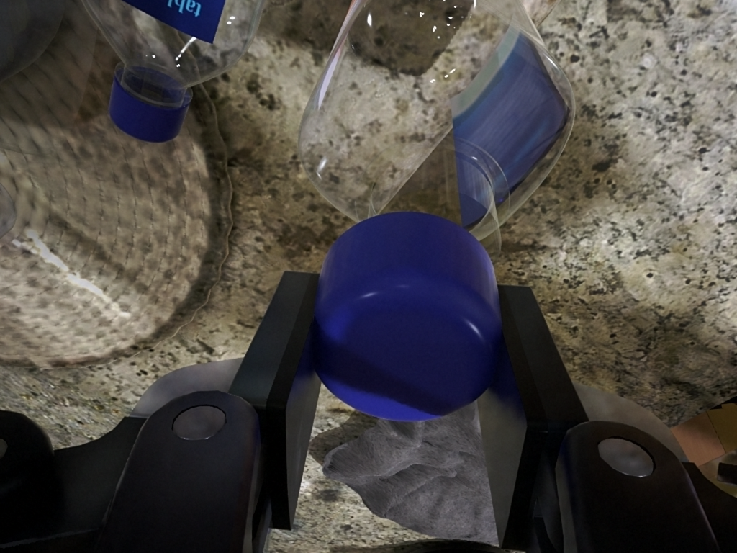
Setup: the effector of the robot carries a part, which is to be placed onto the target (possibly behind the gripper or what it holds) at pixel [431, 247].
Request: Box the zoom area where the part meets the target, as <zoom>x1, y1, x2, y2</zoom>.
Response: <zoom>300, 100, 620, 420</zoom>
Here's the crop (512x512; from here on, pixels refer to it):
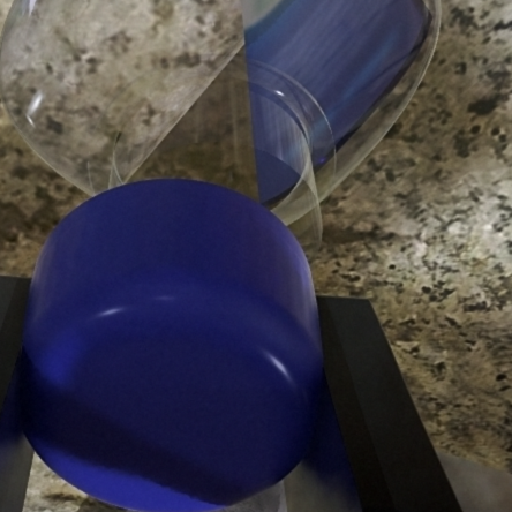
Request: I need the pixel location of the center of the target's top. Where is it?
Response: [210, 236]
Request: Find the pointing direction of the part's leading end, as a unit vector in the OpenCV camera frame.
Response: [0.08, -0.59, 0.81]
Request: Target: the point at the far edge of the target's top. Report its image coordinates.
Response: [208, 318]
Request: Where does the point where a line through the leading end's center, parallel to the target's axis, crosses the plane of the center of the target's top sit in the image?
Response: [172, 256]
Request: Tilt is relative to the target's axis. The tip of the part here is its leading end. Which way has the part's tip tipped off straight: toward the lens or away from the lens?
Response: Away from the lens, by 3.8°.
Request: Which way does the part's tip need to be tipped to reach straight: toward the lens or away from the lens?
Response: Toward the lens, by 3.8°.
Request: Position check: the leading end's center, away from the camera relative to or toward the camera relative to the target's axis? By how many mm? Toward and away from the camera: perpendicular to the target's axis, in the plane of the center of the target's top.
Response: away, 3.0 mm
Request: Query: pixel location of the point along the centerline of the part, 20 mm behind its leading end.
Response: [166, 427]
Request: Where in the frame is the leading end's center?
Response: [170, 299]
